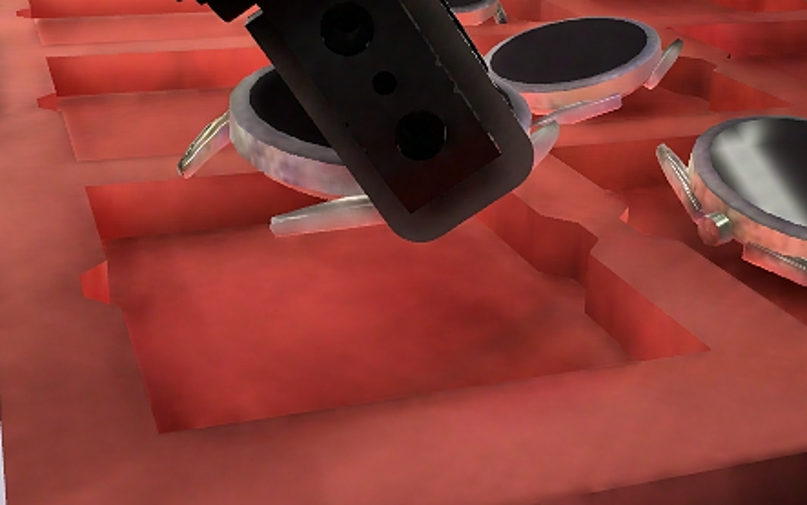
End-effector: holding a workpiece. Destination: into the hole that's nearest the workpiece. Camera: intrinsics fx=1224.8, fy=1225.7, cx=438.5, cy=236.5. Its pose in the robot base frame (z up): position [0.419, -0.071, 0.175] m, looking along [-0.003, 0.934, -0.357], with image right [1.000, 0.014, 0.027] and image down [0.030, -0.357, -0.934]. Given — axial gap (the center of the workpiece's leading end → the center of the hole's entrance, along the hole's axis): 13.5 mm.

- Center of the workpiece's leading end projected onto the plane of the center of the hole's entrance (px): [378, 241]
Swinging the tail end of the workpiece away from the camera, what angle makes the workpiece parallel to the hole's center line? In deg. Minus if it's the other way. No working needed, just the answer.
8
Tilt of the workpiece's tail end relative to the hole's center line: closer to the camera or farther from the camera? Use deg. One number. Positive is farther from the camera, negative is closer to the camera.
-8
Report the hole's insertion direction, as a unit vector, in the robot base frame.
[0.00, 0.00, -1.00]
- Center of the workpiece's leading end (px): [378, 160]
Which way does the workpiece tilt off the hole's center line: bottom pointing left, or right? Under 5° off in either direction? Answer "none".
none
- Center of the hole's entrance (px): [352, 256]
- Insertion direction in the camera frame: [-0.03, 0.93, 0.36]
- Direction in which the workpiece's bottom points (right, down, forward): [-0.07, 0.87, 0.48]
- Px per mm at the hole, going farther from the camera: 2.4
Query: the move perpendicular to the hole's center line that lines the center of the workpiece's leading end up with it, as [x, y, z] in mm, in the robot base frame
[-3.5, -6.7, 0.0]
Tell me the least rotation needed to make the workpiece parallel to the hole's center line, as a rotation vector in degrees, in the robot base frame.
[-8, -2, 0]
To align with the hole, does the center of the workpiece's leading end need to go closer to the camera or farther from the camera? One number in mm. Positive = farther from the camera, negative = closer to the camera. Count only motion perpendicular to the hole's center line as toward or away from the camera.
-6
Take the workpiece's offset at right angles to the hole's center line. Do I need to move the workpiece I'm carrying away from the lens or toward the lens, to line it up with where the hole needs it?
I need to move it toward the lens.
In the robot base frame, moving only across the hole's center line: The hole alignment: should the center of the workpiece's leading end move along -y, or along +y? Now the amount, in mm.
-y, 7 mm
